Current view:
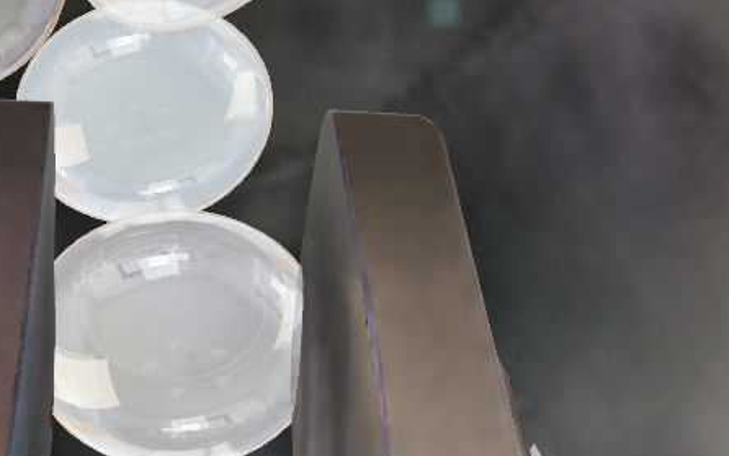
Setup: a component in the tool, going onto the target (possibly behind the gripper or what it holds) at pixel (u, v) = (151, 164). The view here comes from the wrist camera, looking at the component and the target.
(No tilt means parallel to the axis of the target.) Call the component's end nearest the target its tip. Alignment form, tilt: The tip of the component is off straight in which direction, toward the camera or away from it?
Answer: The tip is off straight by 9° away from the camera.
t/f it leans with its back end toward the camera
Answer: true
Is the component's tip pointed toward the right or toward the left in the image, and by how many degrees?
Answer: Toward the right, 5°
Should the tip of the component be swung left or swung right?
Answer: It should be swung left.
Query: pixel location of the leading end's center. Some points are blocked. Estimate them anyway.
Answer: (174, 310)
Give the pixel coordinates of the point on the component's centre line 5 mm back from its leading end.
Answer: (175, 359)
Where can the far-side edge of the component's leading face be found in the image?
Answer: (188, 413)
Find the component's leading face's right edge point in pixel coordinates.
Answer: (312, 296)
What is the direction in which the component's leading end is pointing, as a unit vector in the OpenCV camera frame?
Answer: [0.02, -0.61, 0.79]
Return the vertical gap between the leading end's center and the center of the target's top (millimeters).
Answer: 14.5 mm
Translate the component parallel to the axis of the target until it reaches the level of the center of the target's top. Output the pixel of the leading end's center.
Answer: (152, 165)
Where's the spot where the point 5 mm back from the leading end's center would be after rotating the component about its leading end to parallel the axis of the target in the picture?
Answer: (183, 367)
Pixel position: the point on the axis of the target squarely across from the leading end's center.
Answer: (174, 309)
